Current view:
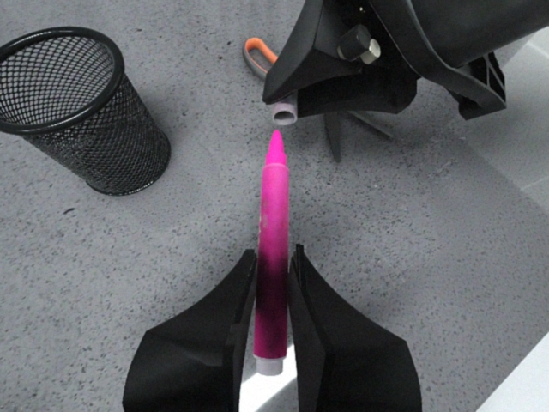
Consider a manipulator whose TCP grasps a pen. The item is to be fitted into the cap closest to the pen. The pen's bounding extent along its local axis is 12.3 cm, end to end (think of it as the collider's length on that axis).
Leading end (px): [276, 130]
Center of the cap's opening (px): [284, 118]
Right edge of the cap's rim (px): [294, 118]
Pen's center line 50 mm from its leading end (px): [274, 212]
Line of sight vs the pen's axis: 56°
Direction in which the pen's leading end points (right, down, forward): [0.03, -0.95, 0.31]
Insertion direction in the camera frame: [0.03, -0.94, 0.33]
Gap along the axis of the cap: 1.0 cm
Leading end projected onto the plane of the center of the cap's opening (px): [277, 116]
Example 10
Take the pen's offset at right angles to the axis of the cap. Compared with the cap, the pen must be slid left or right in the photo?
Right
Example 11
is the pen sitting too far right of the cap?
no
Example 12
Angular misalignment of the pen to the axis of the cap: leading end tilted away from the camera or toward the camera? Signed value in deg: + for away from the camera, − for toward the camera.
-1
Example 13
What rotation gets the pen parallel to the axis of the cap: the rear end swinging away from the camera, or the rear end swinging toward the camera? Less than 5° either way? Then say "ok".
ok
